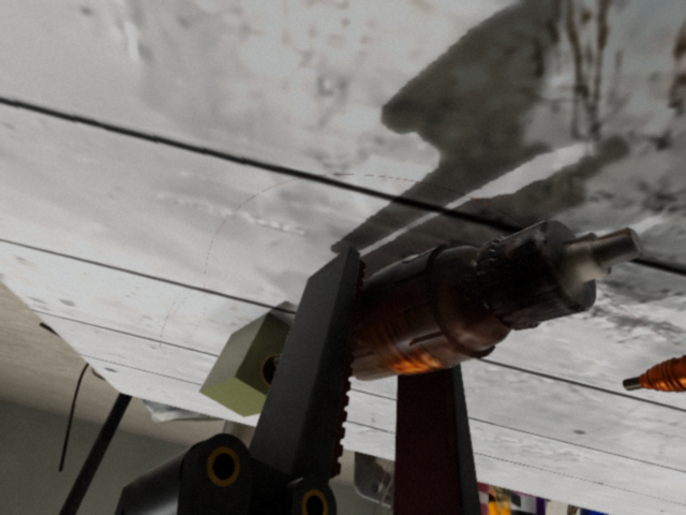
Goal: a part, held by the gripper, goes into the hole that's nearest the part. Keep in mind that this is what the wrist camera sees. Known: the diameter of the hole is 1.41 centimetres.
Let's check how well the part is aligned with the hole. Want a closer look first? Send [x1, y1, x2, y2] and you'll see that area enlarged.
[200, 320, 310, 430]
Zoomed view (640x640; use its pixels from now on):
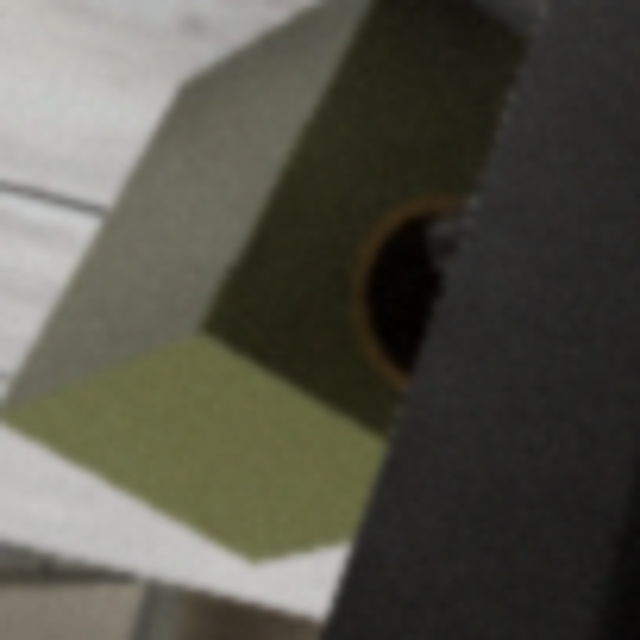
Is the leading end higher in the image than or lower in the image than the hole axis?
higher
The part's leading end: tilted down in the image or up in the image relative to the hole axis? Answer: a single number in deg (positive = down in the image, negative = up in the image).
-2
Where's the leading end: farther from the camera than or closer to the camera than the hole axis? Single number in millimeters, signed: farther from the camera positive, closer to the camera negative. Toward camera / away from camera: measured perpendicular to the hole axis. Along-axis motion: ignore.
0
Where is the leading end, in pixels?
[454, 243]
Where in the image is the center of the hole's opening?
[446, 298]
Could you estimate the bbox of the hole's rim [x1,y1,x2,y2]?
[365, 210, 524, 388]
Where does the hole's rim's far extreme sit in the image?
[519, 270]
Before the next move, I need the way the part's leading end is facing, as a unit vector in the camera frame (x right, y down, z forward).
[-0.62, 0.34, 0.71]
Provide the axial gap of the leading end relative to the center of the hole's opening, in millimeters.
5
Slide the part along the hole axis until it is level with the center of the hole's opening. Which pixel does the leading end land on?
[428, 254]
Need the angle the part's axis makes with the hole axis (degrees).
4
